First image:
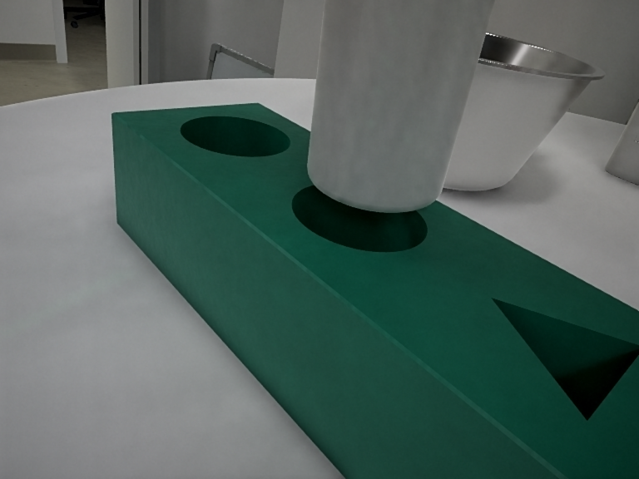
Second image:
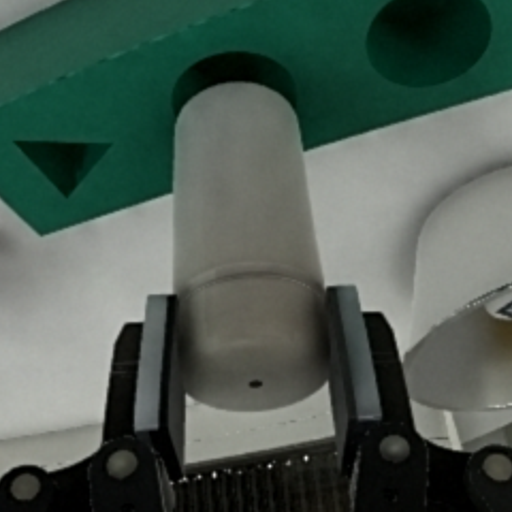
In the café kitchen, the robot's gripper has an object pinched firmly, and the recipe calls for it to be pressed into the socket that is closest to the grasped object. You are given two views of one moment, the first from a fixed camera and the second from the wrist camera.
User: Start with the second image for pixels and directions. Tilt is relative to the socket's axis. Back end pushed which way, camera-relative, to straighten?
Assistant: Away from the camera.
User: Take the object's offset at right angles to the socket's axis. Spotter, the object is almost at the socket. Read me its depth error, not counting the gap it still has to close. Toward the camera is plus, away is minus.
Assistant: -1.7 mm
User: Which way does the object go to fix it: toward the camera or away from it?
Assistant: Toward the camera, 1.7 mm.
